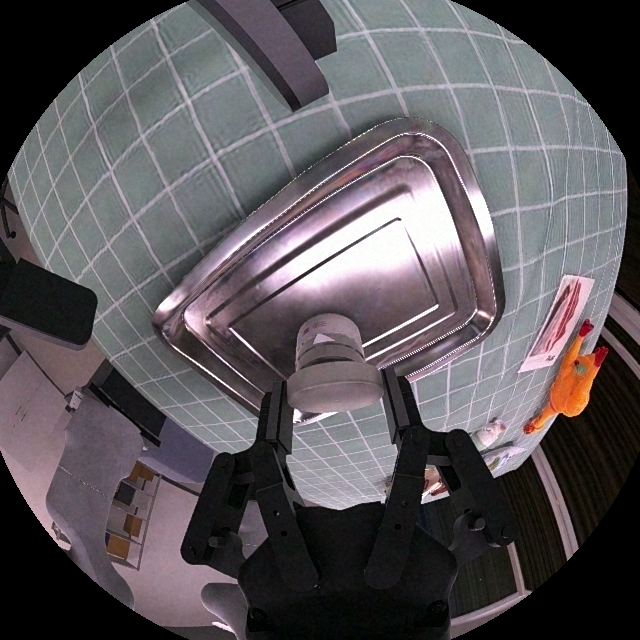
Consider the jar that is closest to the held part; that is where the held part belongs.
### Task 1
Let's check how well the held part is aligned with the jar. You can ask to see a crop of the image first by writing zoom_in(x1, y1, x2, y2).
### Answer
zoom_in(290, 280, 470, 460)
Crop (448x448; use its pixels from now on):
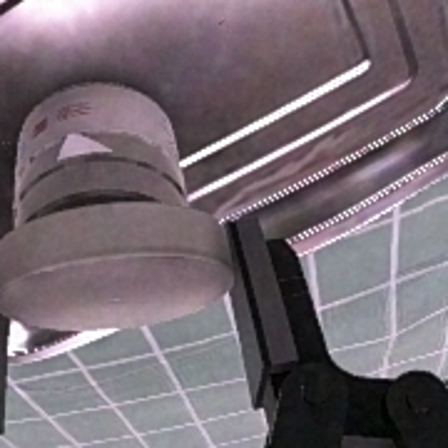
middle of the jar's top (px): (103, 254)
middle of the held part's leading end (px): (110, 253)
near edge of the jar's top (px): (98, 189)
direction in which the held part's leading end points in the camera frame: [-0.06, -0.80, 0.59]
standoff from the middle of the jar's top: 11.0 mm
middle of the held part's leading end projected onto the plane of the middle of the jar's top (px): (108, 219)

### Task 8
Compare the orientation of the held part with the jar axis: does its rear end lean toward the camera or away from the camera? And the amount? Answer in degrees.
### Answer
away, 19°

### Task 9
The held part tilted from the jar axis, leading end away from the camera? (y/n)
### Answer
no

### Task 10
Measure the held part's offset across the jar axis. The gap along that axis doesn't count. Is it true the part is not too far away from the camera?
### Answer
Yes

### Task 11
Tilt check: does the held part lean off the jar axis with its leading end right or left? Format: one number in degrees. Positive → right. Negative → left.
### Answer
-1
